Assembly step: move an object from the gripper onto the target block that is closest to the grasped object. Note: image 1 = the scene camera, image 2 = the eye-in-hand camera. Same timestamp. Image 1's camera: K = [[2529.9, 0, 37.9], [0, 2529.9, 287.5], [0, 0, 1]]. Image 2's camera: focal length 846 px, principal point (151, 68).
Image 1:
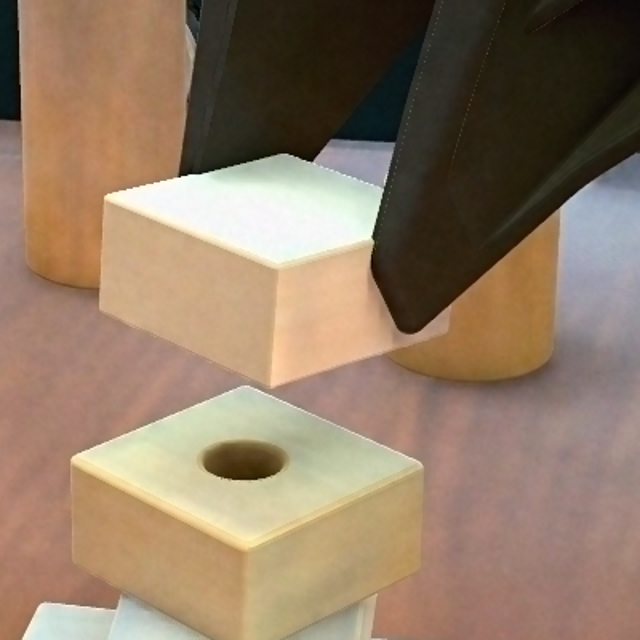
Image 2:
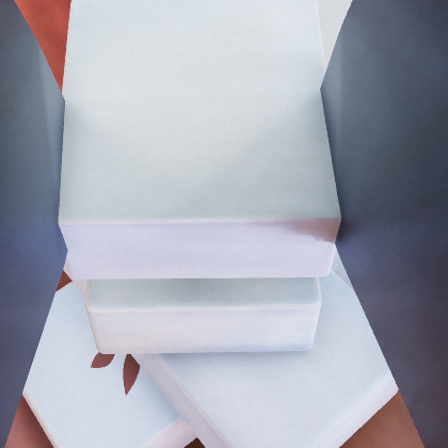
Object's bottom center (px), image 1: (272, 322)
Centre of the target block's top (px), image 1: (246, 459)
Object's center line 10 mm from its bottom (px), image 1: (278, 242)
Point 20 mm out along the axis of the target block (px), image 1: (248, 304)
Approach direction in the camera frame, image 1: [0.03, 0.92, 0.39]
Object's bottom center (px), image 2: (196, 163)
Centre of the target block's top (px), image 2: (198, 207)
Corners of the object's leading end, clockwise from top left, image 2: (85, 68), (305, 63), (330, 278), (69, 280)
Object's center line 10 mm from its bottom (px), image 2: (194, 118)
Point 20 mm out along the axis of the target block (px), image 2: (196, 120)
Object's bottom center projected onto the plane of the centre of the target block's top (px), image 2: (199, 232)
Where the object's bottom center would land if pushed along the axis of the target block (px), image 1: (271, 449)
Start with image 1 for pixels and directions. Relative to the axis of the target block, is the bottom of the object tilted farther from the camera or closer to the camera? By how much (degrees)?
Closer, 3°
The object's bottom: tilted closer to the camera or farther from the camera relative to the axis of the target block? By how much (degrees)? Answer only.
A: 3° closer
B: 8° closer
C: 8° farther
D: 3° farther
A
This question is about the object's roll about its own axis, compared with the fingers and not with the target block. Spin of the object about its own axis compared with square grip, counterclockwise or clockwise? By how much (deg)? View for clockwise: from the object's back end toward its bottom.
Clockwise, 2°
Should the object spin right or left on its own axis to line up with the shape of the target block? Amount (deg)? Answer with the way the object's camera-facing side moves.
Right, 1°
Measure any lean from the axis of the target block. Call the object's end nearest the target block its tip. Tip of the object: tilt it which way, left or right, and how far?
3° to the right
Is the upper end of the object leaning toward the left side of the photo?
No
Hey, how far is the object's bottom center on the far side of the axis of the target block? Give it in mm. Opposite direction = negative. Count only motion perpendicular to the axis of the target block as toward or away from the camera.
2.7
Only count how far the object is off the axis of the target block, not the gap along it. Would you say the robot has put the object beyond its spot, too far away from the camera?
Yes
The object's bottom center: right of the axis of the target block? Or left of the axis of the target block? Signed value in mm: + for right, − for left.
2.9
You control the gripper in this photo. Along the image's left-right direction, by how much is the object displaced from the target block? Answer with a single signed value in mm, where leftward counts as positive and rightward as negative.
-2.9 mm
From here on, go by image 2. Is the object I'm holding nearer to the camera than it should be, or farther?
It's nearer than it should be.
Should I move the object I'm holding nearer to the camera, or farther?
I should move it farther.
